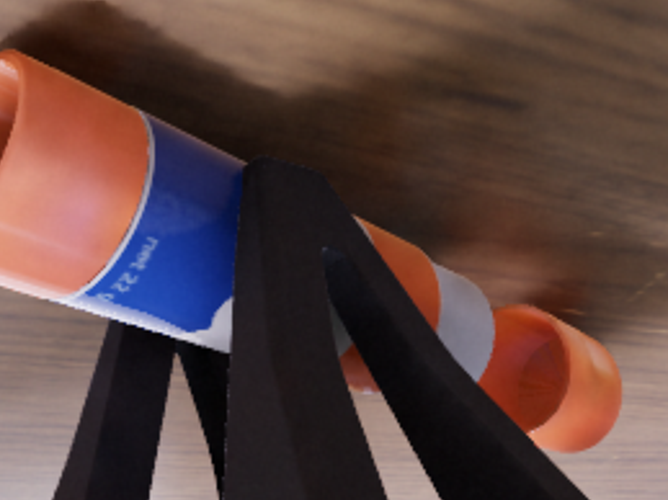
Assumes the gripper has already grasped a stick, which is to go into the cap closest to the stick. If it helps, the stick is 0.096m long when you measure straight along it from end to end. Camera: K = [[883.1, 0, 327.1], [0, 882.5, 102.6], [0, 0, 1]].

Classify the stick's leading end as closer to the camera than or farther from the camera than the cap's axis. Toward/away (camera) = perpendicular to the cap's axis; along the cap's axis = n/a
closer

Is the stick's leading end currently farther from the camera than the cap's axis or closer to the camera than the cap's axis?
closer

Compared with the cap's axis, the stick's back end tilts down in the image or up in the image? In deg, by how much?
1° down
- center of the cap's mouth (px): (511, 368)
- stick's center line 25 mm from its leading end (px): (352, 303)
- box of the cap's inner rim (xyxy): [460, 308, 566, 431]
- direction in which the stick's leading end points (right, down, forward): [0.66, 0.40, 0.63]
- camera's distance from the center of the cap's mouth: 19.6 cm
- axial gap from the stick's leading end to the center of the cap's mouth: 29 mm
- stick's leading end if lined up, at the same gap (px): (431, 335)
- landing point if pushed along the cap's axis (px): (518, 370)
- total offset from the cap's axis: 2 mm
